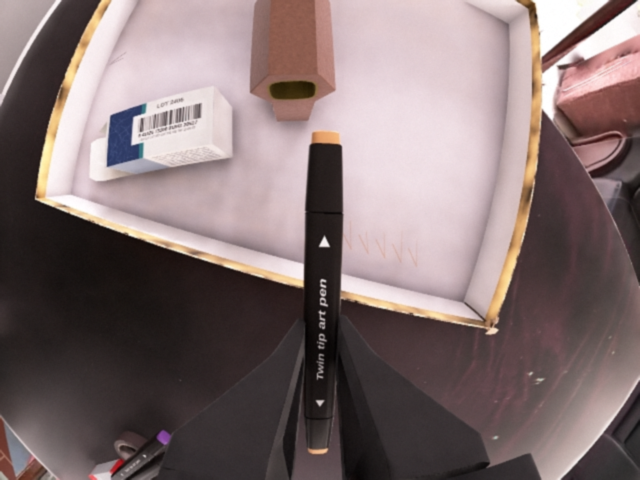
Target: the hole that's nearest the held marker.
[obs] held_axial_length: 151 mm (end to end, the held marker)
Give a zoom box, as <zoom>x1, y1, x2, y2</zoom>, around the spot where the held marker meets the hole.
<zoom>150, 10, 440, 300</zoom>
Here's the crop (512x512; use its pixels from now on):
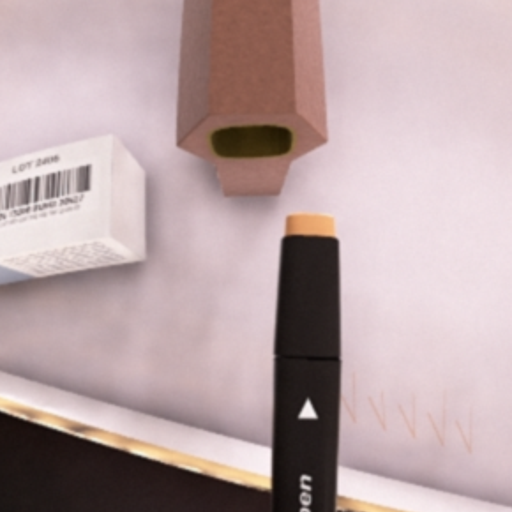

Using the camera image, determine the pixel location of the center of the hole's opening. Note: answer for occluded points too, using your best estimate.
[252, 142]

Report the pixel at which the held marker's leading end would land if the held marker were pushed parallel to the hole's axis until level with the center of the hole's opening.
[305, 116]

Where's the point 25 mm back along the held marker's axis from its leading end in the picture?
[307, 333]

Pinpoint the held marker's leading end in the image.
[309, 218]

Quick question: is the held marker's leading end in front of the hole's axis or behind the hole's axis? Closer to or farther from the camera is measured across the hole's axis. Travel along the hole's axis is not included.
In front

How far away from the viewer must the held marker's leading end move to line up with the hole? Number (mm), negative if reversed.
14.2

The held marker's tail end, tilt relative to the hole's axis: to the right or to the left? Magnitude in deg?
Left, 3 degrees

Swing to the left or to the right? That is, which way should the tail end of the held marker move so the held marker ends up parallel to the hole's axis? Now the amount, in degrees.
Right, 3 degrees

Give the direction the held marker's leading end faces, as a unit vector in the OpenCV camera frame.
[0.02, -0.99, -0.13]

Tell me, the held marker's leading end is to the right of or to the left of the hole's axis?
Right

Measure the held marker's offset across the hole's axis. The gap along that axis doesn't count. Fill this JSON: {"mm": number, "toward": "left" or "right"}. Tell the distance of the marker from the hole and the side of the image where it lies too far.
{"mm": 12.8, "toward": "right"}

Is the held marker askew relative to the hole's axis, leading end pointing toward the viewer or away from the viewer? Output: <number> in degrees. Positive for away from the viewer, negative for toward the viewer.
-1
